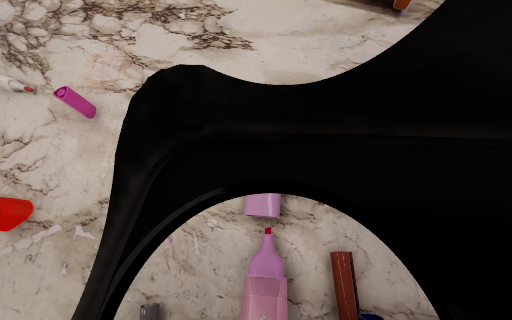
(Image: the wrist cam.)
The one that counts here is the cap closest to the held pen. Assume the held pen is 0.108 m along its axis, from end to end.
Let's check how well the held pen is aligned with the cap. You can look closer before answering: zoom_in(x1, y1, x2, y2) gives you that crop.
zoom_in(220, 190, 320, 290)
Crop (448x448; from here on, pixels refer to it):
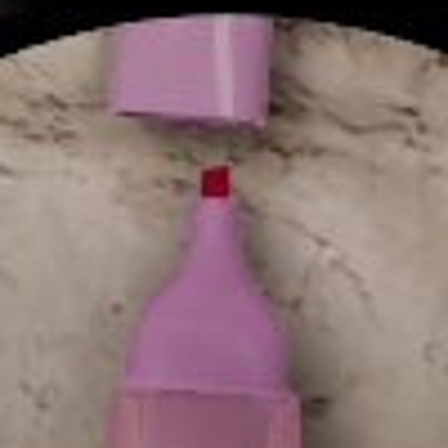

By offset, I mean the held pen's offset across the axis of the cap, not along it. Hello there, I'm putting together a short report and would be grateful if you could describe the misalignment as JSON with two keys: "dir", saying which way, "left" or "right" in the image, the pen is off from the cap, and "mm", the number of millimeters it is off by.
{"dir": "right", "mm": 5.0}

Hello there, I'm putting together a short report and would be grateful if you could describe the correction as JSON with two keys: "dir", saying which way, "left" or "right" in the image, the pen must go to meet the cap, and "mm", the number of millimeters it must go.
{"dir": "left", "mm": 5.0}

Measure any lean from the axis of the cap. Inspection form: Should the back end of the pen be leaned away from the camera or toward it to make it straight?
The back end should be leaned 17° away from the camera.

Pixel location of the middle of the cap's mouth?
[186, 118]

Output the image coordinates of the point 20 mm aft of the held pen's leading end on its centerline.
[209, 307]

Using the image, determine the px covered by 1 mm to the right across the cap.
6.7

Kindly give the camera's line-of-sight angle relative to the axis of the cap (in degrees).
87

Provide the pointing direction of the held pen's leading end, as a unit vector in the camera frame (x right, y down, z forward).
[0.08, -0.83, 0.55]

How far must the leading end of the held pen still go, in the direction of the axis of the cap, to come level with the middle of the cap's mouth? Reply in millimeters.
6.3 mm

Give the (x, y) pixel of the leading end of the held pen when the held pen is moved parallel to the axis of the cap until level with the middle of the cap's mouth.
[219, 121]

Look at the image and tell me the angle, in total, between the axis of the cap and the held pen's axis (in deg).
17
